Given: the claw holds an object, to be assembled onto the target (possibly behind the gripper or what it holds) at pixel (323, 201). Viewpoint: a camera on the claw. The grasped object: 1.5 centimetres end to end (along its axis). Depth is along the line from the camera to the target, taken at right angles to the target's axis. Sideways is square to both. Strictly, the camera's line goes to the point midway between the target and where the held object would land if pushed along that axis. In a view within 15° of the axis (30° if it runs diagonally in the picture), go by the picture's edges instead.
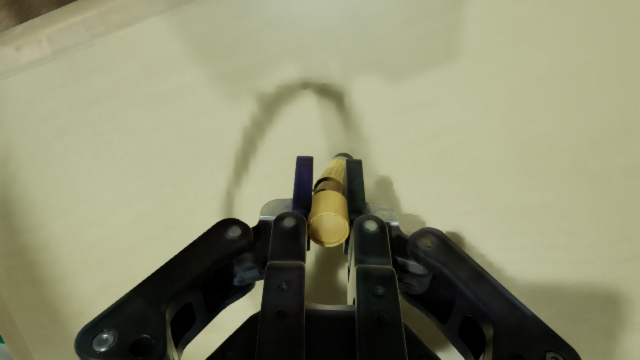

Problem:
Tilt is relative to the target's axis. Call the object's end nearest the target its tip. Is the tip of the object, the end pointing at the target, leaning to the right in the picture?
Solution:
No
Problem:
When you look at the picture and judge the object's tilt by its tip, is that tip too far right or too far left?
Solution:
The tip is too far left.
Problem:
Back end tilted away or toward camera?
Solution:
away
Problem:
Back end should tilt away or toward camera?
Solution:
toward
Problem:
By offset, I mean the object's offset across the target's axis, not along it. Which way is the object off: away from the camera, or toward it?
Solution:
toward
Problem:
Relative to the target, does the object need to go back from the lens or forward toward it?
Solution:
Back from the lens, 5.6 mm.
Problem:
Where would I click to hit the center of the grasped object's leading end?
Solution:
(328, 206)
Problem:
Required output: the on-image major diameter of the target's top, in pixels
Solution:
27 px
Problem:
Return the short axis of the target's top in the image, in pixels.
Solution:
25 px
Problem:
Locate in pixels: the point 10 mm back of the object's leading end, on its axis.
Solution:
(328, 221)
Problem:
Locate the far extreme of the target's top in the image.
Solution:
(318, 213)
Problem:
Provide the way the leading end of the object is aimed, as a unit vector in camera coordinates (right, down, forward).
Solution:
[0.02, -0.50, 0.87]
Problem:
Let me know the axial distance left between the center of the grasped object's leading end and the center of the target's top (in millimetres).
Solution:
16.3 mm
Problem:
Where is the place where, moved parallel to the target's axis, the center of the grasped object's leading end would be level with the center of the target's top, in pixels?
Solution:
(334, 193)
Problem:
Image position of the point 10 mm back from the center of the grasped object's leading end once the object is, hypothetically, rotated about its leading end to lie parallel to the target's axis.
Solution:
(323, 215)
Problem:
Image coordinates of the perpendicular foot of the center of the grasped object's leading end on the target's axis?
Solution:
(316, 215)
